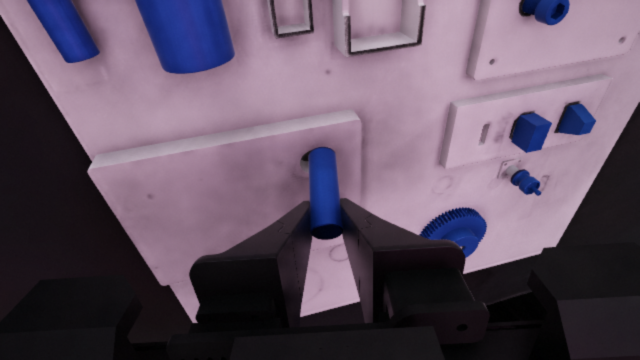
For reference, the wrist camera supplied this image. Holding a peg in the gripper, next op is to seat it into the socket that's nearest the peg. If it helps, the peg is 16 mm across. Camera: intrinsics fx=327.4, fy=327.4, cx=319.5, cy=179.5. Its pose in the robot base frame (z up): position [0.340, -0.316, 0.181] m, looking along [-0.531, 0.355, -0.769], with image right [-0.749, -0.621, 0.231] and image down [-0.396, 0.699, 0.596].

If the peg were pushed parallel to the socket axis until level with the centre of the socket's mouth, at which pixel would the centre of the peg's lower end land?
(319, 149)

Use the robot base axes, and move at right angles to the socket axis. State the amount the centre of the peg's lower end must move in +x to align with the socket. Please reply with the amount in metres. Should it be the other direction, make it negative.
-0.0030

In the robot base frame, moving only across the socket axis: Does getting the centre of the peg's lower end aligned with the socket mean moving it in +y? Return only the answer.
yes

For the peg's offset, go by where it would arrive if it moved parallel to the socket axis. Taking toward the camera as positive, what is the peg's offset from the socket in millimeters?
7.2 mm

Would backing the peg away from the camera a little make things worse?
No

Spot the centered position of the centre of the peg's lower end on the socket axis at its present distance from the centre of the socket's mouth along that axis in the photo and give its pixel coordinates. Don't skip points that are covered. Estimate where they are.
(316, 168)

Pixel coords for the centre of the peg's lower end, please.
(322, 155)

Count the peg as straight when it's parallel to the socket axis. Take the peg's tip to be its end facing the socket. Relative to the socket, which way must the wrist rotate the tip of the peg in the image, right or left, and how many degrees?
Left, 15 degrees

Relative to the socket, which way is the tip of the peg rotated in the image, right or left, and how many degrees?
Right, 15 degrees

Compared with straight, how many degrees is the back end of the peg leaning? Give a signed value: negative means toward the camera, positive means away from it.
+11°

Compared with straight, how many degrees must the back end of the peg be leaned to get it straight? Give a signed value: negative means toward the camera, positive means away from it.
-11°

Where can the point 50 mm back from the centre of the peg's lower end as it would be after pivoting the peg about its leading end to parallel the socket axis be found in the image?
(347, 213)

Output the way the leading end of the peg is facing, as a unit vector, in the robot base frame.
[0.02, -0.32, -0.95]

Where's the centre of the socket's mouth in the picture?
(314, 161)

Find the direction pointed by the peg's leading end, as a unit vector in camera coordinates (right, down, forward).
[-0.04, -0.80, 0.61]

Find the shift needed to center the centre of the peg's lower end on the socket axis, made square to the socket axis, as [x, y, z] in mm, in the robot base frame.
[-3.0, 8.8, 0.0]

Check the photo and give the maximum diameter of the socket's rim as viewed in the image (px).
28 px

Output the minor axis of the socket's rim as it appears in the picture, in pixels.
23 px

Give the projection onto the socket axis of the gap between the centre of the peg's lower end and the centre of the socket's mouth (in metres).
0.0071 m
